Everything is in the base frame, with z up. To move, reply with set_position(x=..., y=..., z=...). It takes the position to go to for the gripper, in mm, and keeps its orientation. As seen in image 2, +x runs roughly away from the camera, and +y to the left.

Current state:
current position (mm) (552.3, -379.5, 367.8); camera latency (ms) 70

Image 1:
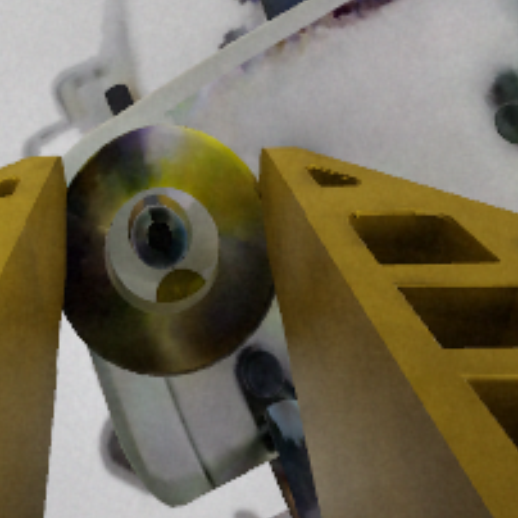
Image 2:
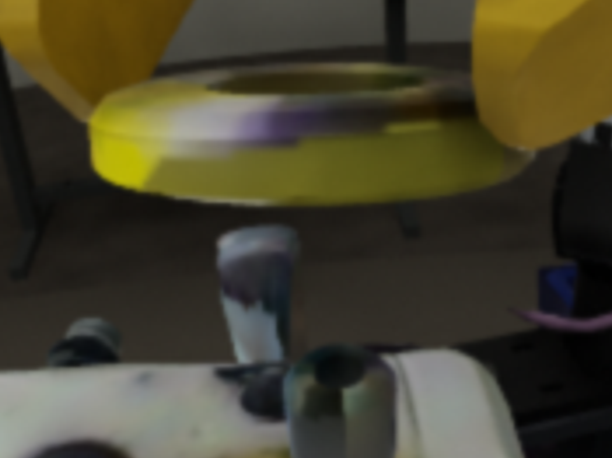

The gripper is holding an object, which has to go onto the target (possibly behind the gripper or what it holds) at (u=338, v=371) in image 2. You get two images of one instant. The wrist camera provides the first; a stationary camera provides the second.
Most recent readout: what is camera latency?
70 ms
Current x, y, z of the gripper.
(552.3, -379.5, 367.8)
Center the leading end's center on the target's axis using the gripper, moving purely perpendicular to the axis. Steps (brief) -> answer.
Now at (552.3, -379.5, 367.8)
Move by (0.1, -0.3, 0.0)
x: 552.3 + 0.1 = 552.4
y: -379.5 - 0.3 = -379.8
z: 367.8 + 0.0 = 367.8
So: set_position(x=552.4, y=-379.8, z=367.8)
